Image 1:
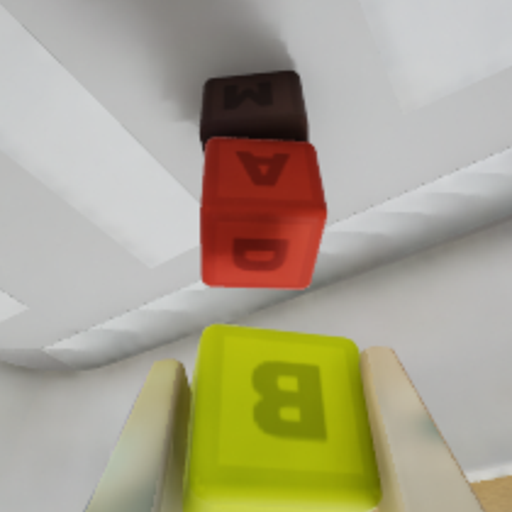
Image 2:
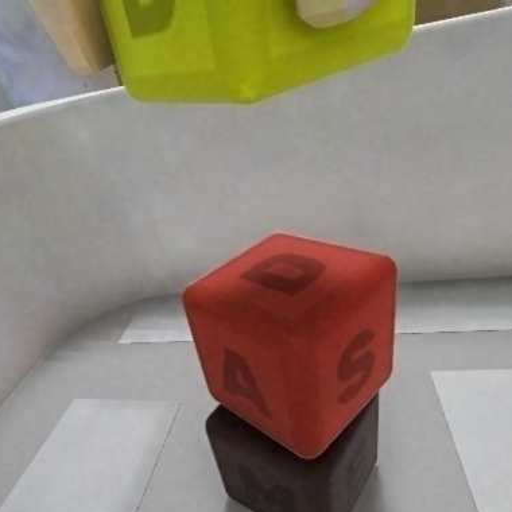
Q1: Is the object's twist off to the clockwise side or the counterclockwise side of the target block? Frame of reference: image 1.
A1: clockwise
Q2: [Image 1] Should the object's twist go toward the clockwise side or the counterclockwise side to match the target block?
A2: counterclockwise
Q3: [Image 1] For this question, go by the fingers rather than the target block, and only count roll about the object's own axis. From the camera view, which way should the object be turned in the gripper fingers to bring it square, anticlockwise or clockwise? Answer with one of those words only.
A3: anticlockwise
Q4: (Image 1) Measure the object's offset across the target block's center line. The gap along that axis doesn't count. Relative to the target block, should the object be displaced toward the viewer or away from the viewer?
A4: Toward the viewer
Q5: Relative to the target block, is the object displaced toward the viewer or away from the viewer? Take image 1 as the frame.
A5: Away from the viewer
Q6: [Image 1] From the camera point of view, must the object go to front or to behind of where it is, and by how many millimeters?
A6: To front, 0.9 mm
